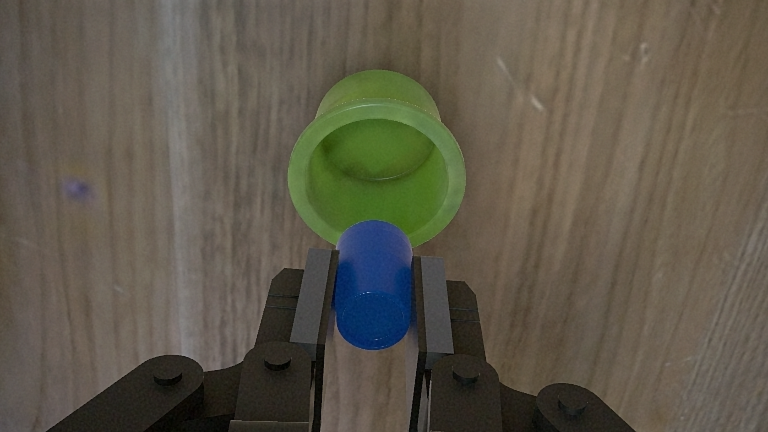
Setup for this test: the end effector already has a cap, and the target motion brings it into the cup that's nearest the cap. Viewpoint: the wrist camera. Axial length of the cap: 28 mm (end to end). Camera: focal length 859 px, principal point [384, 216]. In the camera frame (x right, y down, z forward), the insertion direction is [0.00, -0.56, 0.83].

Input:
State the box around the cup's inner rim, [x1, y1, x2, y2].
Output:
[304, 119, 448, 241]
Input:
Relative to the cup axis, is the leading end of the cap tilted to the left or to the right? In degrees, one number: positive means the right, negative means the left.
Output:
0
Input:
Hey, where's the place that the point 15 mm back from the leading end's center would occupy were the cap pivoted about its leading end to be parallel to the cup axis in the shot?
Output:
[372, 292]
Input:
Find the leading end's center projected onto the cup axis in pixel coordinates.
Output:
[374, 281]
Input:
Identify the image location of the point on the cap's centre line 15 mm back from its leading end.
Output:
[373, 287]
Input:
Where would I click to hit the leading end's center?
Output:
[373, 252]
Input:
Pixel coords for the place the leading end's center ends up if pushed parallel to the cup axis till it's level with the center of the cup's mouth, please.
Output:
[376, 157]
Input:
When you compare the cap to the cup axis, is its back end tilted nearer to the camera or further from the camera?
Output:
nearer
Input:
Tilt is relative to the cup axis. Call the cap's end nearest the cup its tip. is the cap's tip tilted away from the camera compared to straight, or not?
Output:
yes
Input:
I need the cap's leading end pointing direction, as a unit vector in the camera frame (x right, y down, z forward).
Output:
[0.00, -0.49, 0.87]
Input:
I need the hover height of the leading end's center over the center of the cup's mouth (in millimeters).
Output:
45.4
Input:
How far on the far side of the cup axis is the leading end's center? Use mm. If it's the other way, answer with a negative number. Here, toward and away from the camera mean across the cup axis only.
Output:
-8.8
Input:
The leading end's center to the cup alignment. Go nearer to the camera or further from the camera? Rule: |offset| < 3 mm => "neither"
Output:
further
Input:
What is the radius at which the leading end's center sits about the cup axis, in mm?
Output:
8.8
